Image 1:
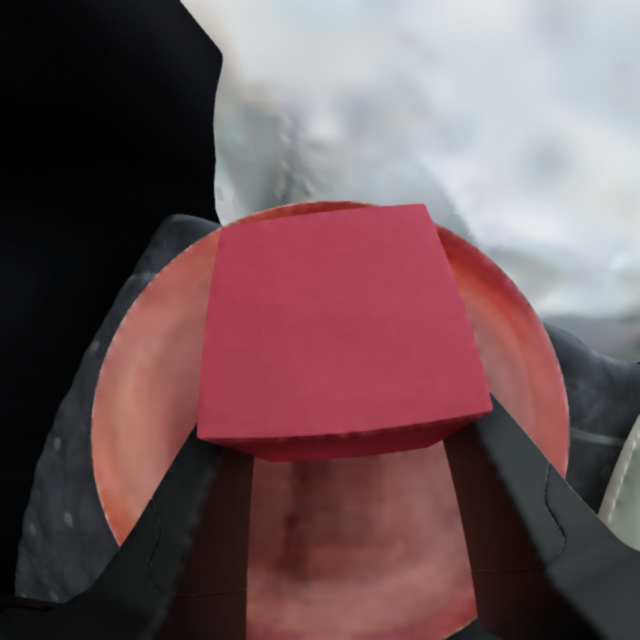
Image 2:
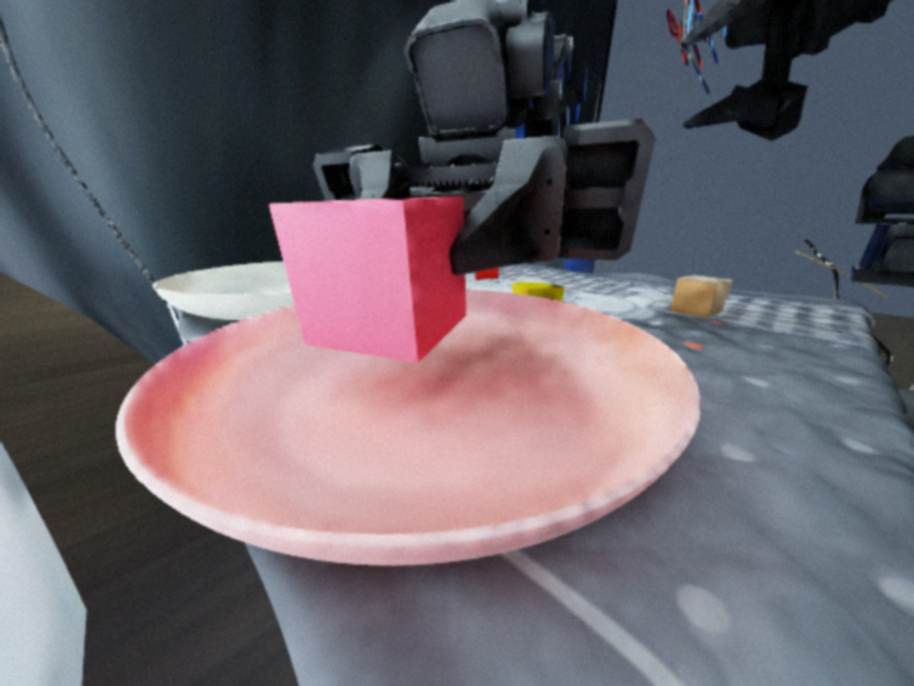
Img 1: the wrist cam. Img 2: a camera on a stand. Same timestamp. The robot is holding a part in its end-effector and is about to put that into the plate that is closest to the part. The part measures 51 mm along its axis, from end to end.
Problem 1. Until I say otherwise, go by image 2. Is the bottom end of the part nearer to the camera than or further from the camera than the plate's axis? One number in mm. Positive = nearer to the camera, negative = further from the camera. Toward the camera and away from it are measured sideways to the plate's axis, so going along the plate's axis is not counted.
1.9

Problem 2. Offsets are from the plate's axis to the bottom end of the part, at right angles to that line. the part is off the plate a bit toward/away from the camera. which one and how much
toward, 1.9 mm

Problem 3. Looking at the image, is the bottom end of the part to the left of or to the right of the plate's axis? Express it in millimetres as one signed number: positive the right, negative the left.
-15.2

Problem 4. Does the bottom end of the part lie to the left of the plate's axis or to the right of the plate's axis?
Left

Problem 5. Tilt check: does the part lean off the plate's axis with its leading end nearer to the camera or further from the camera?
Further

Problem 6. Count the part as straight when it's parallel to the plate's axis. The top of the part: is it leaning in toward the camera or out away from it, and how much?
In toward the camera, 3 degrees

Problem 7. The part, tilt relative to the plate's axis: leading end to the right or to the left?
Right

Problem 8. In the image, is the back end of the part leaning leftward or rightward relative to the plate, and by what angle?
Leftward, 2°

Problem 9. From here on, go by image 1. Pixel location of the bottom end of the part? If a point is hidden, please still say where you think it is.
(342, 383)

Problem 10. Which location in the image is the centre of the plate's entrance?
(309, 414)

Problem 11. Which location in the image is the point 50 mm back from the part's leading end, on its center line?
(331, 301)

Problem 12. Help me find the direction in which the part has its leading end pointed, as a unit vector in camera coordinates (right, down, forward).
[0.11, 0.49, 0.87]

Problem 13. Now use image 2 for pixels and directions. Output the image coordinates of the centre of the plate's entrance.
(428, 333)

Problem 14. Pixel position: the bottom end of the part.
(392, 329)

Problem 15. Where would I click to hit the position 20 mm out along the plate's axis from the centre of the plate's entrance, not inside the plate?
(426, 289)

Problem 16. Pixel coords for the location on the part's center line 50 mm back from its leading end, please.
(377, 202)

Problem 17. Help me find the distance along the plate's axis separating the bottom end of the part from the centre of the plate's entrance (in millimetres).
3.5 mm

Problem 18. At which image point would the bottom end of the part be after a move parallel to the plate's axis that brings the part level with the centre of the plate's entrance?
(393, 337)

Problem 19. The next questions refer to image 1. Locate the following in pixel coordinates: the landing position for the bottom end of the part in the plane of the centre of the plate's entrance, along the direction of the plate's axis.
(343, 385)
